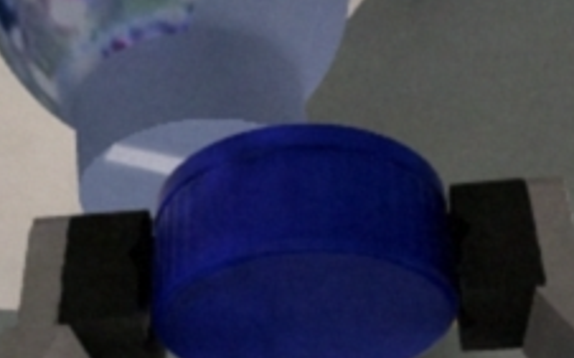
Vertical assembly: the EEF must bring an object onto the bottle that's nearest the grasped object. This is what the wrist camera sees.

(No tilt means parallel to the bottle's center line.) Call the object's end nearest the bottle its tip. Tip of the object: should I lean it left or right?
Left.

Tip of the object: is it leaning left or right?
Right.

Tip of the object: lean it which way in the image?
Left

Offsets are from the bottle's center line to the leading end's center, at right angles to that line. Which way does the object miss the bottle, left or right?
right

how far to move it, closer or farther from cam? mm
farther, 3.2 mm

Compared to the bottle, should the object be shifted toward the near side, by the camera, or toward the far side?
Toward the far side, 3.2 mm.
